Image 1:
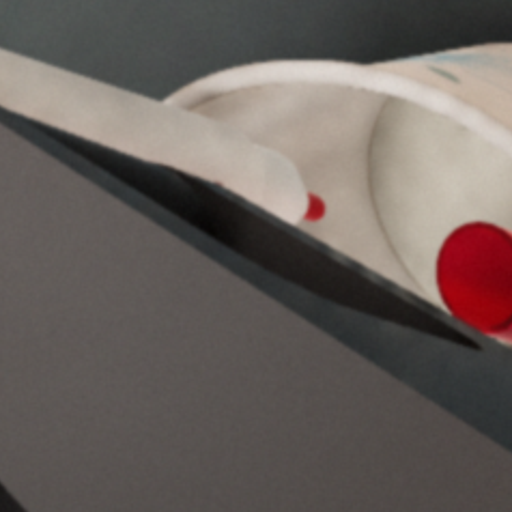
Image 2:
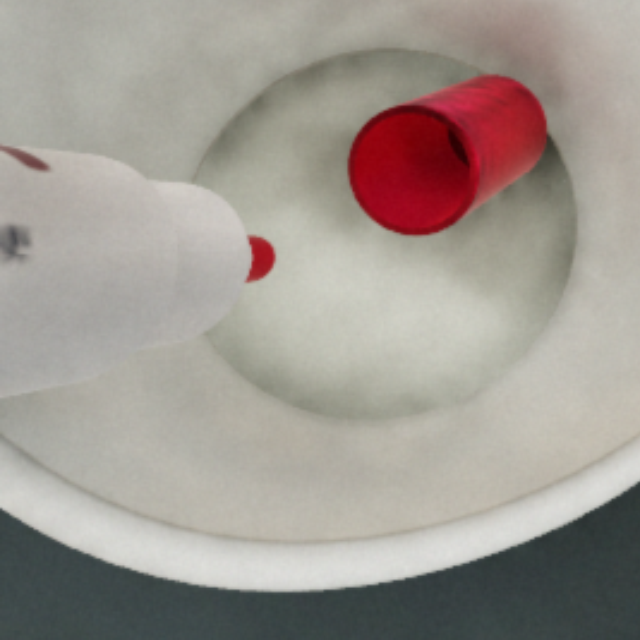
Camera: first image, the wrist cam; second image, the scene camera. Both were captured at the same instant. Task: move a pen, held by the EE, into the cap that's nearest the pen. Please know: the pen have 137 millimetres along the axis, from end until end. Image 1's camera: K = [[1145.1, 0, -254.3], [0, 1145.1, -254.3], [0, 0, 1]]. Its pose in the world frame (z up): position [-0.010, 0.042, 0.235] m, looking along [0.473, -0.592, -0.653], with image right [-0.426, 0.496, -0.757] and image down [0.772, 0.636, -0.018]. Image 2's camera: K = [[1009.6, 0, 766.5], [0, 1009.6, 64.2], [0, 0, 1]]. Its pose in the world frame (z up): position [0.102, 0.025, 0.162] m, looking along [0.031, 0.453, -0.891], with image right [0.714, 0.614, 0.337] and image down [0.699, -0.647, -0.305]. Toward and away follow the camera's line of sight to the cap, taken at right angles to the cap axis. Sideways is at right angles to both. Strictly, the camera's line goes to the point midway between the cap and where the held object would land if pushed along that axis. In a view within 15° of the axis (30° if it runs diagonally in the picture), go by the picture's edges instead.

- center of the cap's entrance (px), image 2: (412, 171)
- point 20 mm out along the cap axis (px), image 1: (375, 241)
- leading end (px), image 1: (316, 208)
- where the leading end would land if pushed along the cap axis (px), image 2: (396, 185)
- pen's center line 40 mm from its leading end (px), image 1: (139, 154)
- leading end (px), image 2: (259, 258)
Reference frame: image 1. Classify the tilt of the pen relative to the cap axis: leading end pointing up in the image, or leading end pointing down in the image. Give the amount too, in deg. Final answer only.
up, 1°
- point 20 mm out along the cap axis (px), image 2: (331, 213)
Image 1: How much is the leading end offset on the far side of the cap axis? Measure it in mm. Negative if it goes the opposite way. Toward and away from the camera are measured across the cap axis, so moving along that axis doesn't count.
1.7
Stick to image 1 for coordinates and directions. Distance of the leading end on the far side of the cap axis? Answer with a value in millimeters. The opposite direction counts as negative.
1.7
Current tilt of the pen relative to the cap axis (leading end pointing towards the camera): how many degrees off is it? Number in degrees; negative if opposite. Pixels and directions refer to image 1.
-15
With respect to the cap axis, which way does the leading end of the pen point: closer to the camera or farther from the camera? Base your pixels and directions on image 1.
farther
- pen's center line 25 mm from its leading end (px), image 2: (57, 267)
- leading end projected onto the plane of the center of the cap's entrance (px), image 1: (472, 259)
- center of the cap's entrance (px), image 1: (480, 276)
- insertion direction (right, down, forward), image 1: [0.91, 0.35, 0.22]
